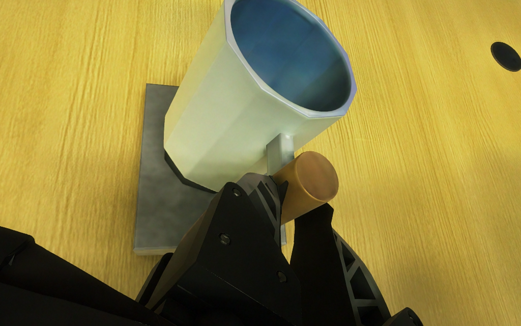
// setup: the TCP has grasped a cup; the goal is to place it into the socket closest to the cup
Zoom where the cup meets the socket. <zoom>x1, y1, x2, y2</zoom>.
<zoom>50, 0, 350, 300</zoom>
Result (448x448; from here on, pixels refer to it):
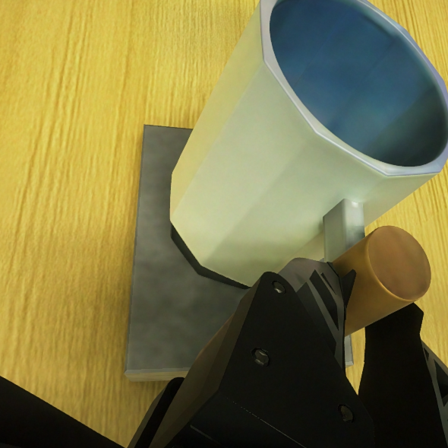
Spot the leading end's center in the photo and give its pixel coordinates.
[247, 212]
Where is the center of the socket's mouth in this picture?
[244, 219]
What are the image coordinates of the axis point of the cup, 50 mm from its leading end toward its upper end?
[294, 158]
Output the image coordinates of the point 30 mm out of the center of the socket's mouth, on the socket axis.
[251, 195]
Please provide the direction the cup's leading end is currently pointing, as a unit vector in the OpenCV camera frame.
[-0.51, 0.41, 0.76]
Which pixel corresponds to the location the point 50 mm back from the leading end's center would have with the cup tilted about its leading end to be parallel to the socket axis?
[262, 159]
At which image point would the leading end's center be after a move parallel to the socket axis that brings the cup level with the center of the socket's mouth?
[239, 239]
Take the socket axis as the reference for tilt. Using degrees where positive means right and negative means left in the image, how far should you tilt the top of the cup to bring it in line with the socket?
-15°
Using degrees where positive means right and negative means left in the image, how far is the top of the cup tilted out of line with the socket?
15°
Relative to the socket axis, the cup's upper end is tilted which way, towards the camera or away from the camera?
away
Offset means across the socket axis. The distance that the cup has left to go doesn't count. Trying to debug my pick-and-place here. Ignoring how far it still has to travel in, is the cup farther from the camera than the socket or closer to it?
Closer
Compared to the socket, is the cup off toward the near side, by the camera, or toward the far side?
Toward the near side, 13.7 mm.
